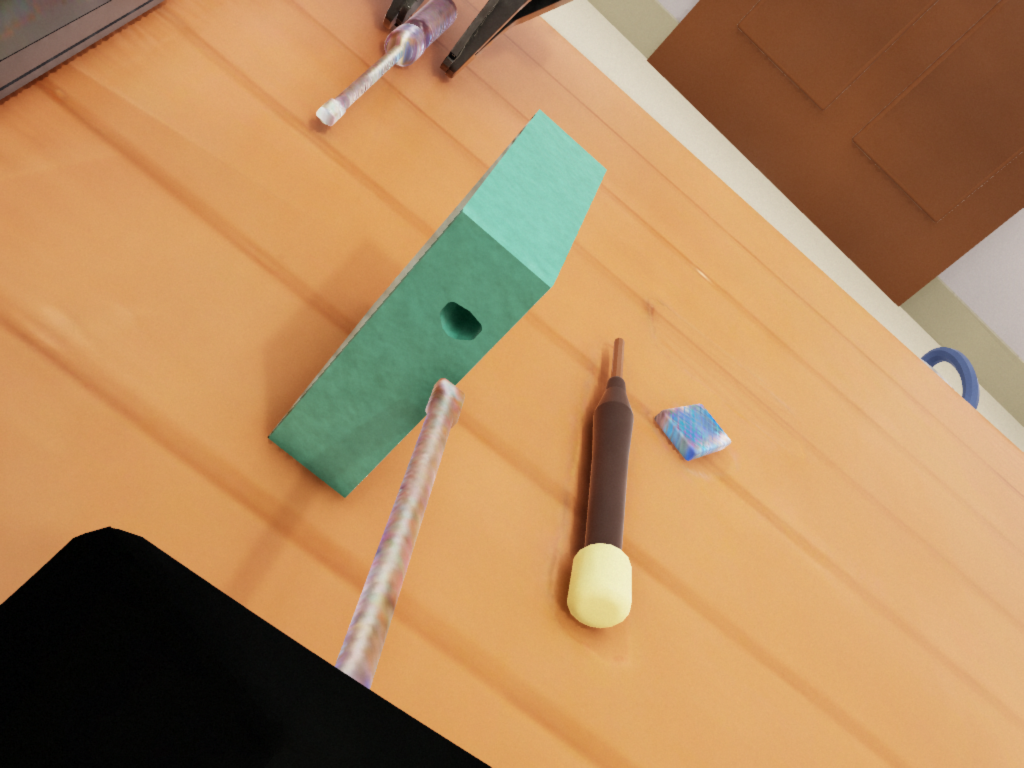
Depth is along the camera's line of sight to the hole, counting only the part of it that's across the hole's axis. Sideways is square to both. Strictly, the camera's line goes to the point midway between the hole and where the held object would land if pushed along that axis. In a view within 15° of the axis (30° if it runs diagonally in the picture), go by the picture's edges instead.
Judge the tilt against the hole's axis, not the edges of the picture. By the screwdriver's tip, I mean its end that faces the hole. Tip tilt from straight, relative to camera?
8° away from the camera.

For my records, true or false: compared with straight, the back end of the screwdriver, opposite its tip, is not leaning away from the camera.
True

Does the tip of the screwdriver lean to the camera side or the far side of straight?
It leans to the far side, by 8°.

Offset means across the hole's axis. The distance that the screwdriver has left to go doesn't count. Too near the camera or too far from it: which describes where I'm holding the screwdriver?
Too far from it.

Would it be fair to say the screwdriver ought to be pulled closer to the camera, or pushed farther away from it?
pulled

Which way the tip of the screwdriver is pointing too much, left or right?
It points too much to the left.

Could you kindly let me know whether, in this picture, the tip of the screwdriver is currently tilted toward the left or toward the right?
The tip is tilted toward the left.

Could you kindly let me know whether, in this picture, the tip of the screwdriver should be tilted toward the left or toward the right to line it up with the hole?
The tip should be tilted toward the right.
